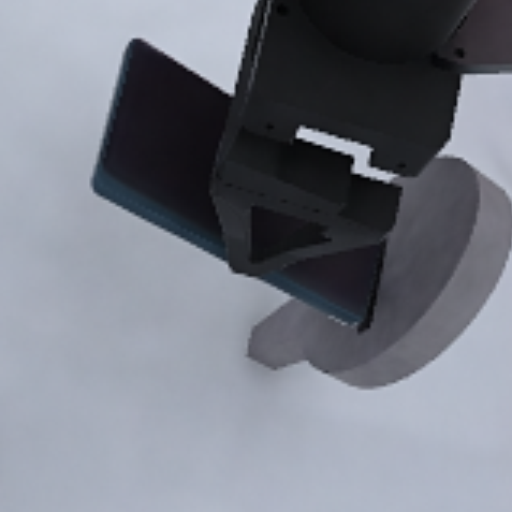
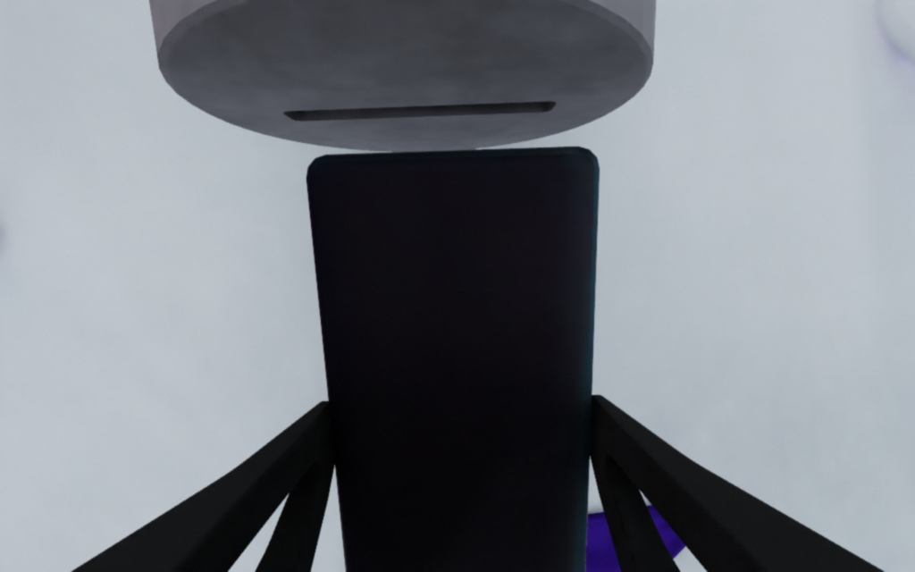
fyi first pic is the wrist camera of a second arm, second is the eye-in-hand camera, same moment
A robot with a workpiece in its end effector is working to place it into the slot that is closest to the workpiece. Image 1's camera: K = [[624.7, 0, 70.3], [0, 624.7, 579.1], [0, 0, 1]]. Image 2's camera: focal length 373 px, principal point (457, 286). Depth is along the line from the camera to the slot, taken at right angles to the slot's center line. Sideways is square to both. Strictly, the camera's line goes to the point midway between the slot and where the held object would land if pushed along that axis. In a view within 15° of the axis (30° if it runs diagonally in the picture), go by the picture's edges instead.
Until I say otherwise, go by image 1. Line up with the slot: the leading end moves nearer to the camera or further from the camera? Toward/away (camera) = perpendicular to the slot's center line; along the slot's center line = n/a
further
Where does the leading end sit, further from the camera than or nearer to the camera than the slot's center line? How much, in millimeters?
nearer, 14.2 mm
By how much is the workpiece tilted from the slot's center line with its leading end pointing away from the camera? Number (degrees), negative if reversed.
-0.9
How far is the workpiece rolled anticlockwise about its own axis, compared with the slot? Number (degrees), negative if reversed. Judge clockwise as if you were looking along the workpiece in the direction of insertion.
-0.5
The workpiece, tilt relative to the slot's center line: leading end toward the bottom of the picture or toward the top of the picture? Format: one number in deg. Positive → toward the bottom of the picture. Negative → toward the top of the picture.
-0.7
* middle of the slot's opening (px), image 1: (375, 269)
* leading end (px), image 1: (373, 263)
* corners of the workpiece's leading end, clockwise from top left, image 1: (379, 207), (391, 199), (366, 321), (354, 327)
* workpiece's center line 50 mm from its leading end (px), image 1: (297, 219)
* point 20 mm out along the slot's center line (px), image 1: (348, 253)
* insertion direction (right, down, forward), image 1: [0.90, 0.25, 0.36]
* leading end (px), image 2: (452, 151)
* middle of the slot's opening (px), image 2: (420, 111)
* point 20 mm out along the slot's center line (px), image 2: (424, 186)
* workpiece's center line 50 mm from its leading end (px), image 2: (458, 344)
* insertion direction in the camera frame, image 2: [-0.03, -0.99, -0.16]
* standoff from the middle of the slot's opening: 13.0 mm
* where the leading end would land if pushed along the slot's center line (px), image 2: (450, 96)
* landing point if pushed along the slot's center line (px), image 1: (391, 274)
